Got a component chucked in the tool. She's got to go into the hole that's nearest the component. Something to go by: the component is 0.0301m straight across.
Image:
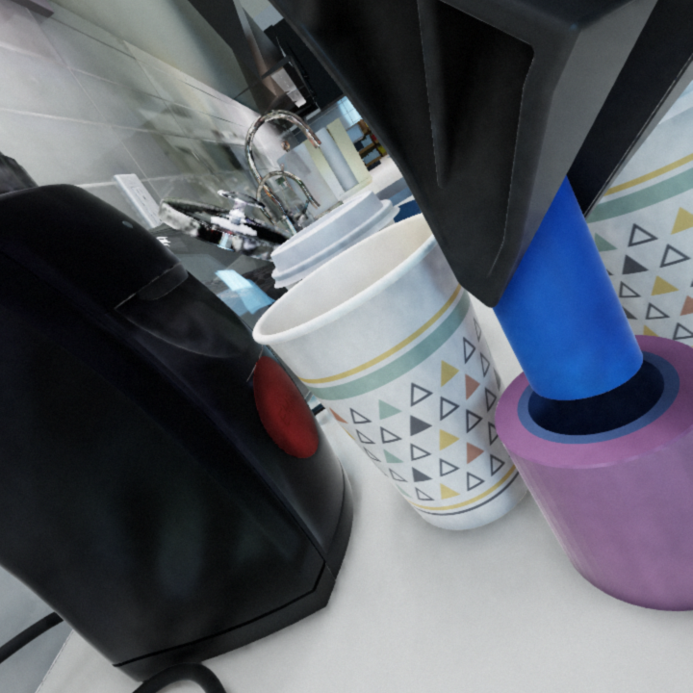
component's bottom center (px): (583, 370)
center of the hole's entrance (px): (590, 392)
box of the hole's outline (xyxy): [528, 355, 663, 435]
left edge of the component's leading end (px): (531, 386)
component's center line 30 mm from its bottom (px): (543, 281)
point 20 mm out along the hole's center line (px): (564, 338)
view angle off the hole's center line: 54 degrees
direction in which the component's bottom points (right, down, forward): [0.50, 0.84, 0.22]
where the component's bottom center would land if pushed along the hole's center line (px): (592, 389)

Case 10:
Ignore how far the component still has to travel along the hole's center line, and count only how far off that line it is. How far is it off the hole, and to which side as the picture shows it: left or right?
0.9 mm to the right

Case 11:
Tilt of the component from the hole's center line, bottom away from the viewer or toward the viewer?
toward

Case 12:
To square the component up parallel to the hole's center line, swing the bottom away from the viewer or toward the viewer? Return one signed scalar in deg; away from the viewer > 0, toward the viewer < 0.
4

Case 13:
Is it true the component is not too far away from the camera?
No

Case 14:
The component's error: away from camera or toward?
Away from the camera.
